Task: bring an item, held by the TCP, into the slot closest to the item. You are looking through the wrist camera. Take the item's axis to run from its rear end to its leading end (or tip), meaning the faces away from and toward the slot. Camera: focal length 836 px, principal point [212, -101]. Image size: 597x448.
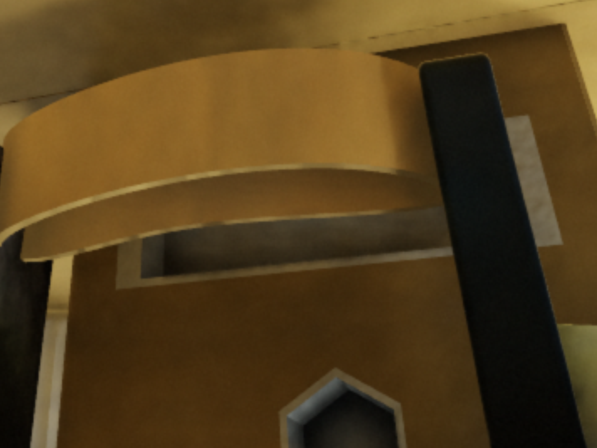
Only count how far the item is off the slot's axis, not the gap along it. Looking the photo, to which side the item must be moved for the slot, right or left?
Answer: Right

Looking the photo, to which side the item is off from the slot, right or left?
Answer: Left

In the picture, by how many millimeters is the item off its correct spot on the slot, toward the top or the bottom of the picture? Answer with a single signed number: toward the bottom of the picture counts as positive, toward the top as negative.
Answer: +8 mm

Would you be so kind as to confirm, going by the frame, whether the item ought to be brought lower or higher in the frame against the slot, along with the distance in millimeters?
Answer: Higher, 8 mm

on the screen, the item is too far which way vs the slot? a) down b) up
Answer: a
